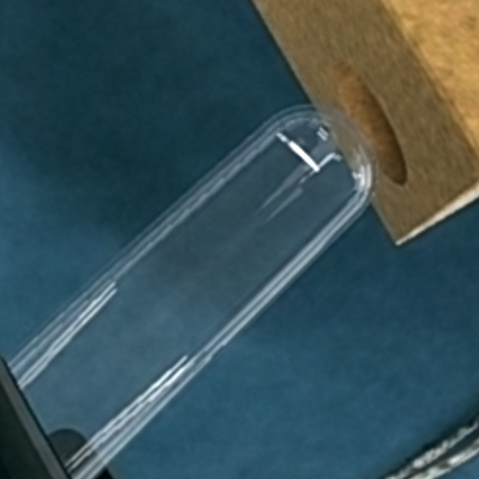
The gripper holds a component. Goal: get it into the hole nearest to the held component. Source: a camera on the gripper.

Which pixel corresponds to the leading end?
x=354, y=129
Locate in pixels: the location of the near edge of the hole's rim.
x=385, y=114
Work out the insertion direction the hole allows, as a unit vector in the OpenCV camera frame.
[0.84, -0.47, 0.26]
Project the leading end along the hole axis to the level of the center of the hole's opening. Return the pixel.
x=365, y=123
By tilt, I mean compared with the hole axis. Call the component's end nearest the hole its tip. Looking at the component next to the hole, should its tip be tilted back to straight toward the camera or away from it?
Its tip should be tilted back toward the camera.
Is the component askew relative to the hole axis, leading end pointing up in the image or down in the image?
up
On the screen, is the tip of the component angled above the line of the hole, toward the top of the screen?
Yes
